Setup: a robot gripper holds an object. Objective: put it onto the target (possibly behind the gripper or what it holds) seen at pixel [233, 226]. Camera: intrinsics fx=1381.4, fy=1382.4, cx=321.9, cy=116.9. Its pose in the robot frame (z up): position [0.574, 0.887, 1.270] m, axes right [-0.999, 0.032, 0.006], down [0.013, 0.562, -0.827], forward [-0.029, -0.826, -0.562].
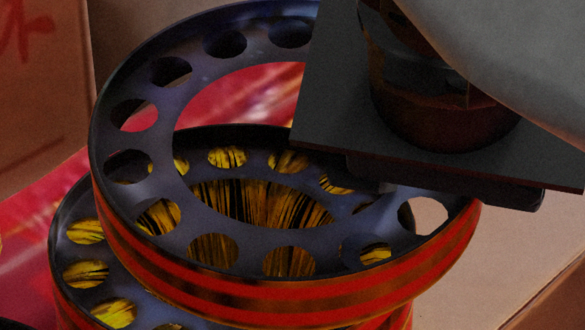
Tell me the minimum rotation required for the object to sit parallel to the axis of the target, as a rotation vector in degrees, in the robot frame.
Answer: [10, 0, 0]

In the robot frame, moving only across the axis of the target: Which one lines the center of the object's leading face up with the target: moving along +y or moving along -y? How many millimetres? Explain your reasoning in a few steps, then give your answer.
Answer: Move right ≈ -25.4 mm, along [-1.00, -0.02, 0.00]
Move farther from the camera ≈ 12.7 mm, along [0.02, -1.00, 0.00]
y: -25.4 × -0.02 + 12.7 × -1.0 = -12.2 mm
Final answer: -y, 12.2 mm

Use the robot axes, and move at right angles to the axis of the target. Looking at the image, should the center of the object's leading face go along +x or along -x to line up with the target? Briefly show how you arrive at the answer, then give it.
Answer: Move right ≈ -25.4 mm, along [-1.00, -0.02, 0.00]
Move farther from the camera ≈ 12.7 mm, along [0.02, -1.00, 0.00]
x: -25.4 × -1.0 + 12.7 × 0.02 = 25.7 mm
Final answer: +x

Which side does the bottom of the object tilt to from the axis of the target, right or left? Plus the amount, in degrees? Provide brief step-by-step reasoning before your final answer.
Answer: Bottom at (289, 176)
30 mm back along its center line: (289, 127)
If it were straight, that would be at (289, 119)
The difference has a component of 0.2 px left
At about 2.41 px/mm, that's 0.2 / 2.41 = 0.1 mm
Its back end leans asin(0.1 / 30) = 0° that way
Final answer: 0 deg

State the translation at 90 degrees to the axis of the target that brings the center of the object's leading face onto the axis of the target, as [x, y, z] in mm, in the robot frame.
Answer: [25.6, -12.2, 0.0]

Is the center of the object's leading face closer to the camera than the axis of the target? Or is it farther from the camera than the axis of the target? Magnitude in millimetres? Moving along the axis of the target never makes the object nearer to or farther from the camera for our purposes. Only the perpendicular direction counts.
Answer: closer, 12.7 mm

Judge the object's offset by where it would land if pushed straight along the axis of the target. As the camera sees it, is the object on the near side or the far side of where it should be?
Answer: the near side

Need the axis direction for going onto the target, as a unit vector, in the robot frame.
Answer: [0.00, 0.00, -1.00]

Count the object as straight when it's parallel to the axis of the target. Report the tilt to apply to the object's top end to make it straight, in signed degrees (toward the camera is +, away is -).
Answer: -10°

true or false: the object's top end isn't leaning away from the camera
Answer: true

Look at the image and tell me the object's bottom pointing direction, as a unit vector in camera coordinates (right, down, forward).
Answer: [-0.01, 0.72, 0.70]

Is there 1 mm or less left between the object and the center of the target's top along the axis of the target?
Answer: no

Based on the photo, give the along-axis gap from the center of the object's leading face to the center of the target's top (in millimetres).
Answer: 36.5 mm

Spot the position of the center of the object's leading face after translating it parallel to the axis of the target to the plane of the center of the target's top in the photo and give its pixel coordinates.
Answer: (290, 242)

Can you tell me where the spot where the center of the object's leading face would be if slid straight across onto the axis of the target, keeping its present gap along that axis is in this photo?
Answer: (230, 160)
